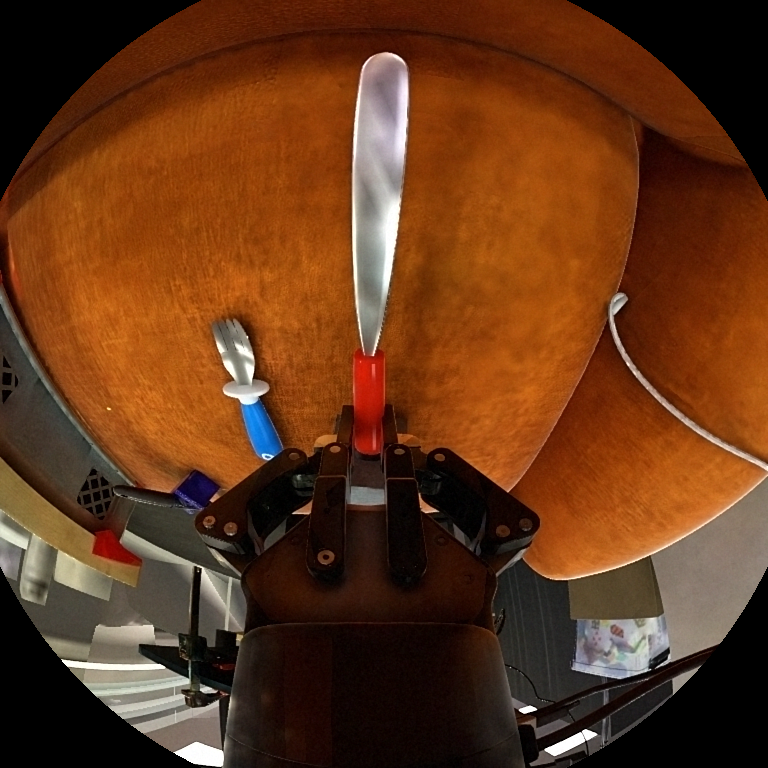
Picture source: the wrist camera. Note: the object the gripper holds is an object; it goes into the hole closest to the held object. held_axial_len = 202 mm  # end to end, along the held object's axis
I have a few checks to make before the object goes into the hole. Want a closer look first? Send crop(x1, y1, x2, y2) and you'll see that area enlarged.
crop(320, 380, 420, 480)
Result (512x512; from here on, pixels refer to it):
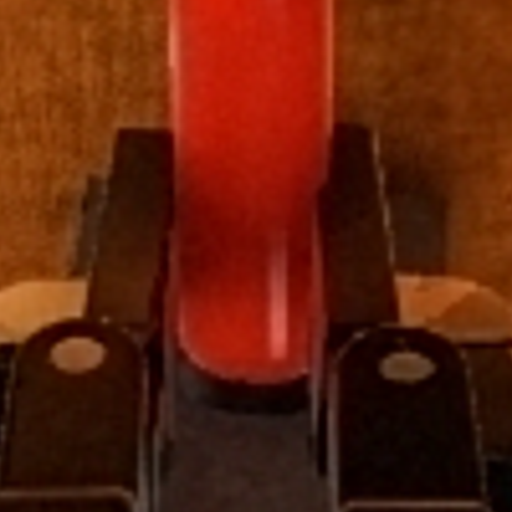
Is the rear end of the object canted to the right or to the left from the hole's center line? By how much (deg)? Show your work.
Leading end at (252, 364)
50 mm back along its center line: (253, 98)
If it were straight, that would be at (247, 112)
The difference has a component of 6.1 px to the right
At about 9.8 px/mm, that's 6.1 / 9.8 = 0.6 mm
Its rear end leans asin(0.6 / 50) = 1° that way, so its leading end points to the left
So: Right, 1 degree
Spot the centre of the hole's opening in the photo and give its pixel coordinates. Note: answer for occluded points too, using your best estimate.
(253, 375)
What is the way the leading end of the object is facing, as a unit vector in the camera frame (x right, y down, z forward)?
[-0.04, 0.72, 0.69]
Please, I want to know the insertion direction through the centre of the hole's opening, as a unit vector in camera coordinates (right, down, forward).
[-0.03, 0.69, 0.72]
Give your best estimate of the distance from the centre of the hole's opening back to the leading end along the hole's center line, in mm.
2.3 mm
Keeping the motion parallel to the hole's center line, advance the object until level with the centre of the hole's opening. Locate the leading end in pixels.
(252, 373)
